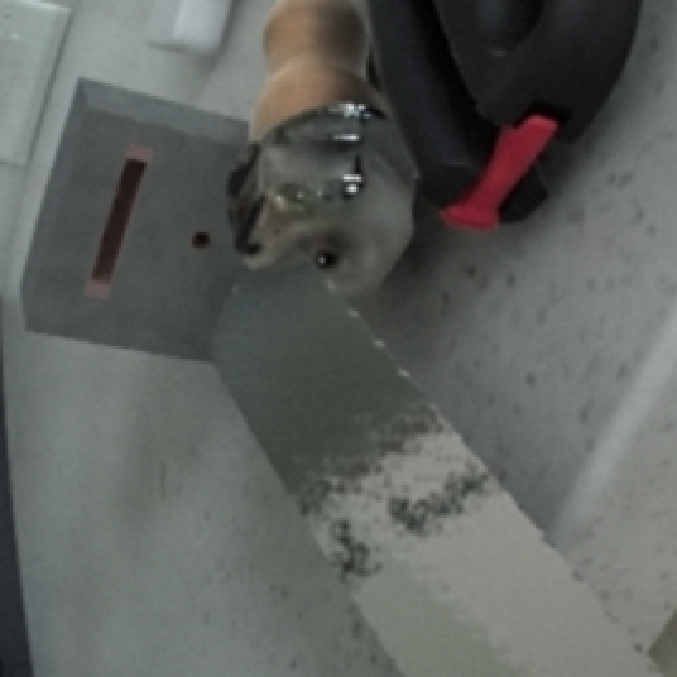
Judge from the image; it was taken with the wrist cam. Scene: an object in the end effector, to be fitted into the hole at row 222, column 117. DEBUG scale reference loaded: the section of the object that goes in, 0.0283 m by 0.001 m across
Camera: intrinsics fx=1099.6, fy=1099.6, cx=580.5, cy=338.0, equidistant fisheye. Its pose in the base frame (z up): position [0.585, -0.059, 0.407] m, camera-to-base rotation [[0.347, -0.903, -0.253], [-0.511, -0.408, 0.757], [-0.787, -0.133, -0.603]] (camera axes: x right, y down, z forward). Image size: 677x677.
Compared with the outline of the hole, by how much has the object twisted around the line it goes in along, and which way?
Clockwise, 17.8°.
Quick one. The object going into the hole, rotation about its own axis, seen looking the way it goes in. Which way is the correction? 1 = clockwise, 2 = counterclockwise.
2
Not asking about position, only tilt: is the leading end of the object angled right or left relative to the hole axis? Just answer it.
Left
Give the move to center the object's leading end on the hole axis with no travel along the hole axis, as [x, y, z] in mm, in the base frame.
[-14.3, 0.9, 13.0]
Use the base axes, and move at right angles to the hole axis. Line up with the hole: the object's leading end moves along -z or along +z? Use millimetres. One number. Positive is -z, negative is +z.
-13.0
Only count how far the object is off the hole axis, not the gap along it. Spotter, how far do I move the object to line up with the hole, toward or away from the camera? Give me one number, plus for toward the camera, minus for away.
-3.6 mm
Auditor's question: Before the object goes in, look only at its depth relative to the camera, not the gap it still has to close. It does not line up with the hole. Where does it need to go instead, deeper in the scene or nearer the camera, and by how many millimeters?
Deeper in the scene, 3.6 mm
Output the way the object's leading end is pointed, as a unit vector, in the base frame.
[0.12, 0.98, 0.13]
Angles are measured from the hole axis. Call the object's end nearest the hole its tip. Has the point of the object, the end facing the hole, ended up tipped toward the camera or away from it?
Toward the camera
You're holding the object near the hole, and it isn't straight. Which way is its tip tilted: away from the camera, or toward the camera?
toward
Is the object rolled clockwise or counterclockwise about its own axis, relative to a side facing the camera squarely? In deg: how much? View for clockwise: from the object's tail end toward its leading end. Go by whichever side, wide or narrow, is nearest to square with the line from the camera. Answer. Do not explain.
Counterclockwise, 23.0°
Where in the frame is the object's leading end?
(240, 282)
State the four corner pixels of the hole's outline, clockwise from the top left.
(127, 157), (147, 162), (109, 285), (89, 281)
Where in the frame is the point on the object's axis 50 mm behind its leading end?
(347, 437)
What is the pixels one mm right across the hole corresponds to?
4.1
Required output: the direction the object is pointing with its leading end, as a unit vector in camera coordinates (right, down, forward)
[-0.56, -0.53, 0.63]
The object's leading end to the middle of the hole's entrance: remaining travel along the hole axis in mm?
59.5 mm
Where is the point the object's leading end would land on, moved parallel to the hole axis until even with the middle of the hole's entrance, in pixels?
(183, 177)
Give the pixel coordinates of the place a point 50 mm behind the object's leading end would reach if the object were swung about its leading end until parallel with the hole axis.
(316, 419)
